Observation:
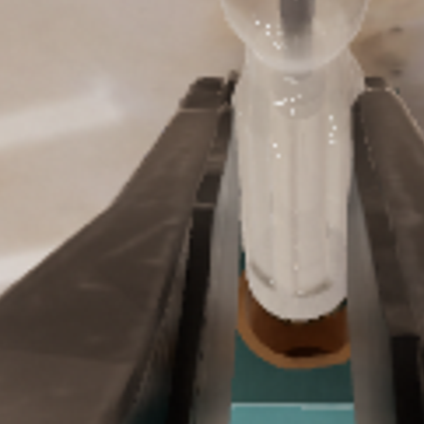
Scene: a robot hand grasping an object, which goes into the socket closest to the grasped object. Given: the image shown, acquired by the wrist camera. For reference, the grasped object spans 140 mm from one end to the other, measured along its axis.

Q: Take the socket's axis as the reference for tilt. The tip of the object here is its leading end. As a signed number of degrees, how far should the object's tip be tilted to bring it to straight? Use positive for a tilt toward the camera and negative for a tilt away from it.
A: +5°
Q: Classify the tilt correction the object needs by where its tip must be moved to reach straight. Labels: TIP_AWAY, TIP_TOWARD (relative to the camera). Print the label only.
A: TIP_TOWARD
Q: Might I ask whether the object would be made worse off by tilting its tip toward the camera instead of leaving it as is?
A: No
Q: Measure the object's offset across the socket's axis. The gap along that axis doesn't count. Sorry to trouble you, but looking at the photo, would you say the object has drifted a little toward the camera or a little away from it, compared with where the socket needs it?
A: away
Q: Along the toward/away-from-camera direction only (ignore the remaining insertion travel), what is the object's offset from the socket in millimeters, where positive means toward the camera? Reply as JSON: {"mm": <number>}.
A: {"mm": -2.1}
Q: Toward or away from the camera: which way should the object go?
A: Toward the camera
